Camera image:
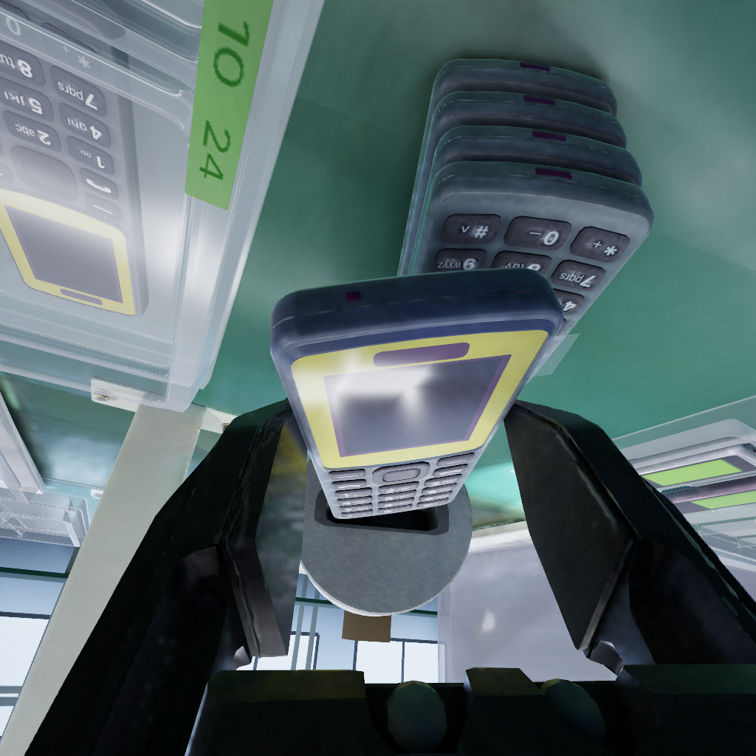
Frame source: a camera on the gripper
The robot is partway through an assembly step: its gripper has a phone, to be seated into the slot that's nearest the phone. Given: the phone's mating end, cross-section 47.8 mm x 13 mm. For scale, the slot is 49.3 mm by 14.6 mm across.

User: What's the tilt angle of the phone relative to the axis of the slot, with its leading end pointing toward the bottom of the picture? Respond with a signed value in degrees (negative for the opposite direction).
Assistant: 0
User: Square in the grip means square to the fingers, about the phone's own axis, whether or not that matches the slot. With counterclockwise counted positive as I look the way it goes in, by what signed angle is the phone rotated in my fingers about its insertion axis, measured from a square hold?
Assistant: 8°
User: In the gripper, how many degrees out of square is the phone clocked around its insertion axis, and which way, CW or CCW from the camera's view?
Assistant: 8° CCW
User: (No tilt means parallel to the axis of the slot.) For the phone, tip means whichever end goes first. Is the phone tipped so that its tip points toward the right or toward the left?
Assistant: Its tip points toward the right.
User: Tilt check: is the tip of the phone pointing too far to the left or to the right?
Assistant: right
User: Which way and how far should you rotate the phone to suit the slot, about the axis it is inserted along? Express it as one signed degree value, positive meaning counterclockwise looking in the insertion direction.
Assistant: -12°
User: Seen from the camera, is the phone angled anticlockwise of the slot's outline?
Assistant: Yes
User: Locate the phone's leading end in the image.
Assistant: [391, 500]
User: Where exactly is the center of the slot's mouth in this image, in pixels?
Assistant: [382, 510]
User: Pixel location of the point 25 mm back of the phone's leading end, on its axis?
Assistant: [393, 482]
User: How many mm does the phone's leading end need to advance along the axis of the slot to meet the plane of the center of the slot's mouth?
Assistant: Unclear when looking along the axis: about 5 to 25 mm. A side view would settle it.
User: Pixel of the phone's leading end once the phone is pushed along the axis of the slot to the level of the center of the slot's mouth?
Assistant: [387, 510]
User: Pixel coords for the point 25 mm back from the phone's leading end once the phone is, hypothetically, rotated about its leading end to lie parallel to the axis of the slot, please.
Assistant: [399, 483]
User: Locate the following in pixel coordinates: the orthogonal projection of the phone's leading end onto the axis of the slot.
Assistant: [386, 500]
